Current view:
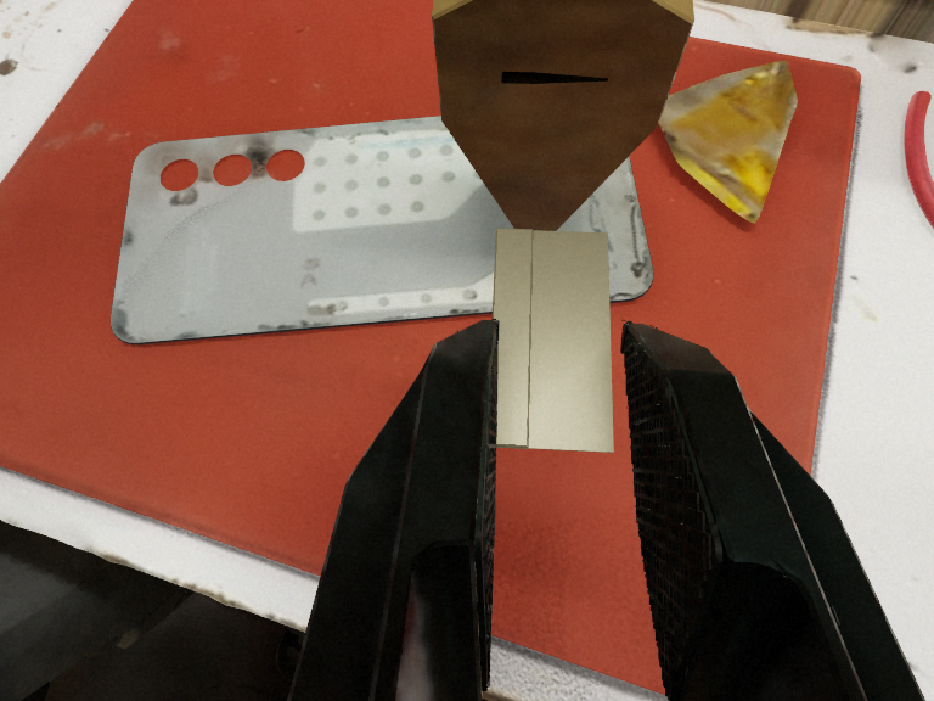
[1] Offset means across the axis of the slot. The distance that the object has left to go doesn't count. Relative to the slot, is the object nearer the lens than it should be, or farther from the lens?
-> Nearer

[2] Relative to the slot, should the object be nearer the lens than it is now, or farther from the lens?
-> Farther
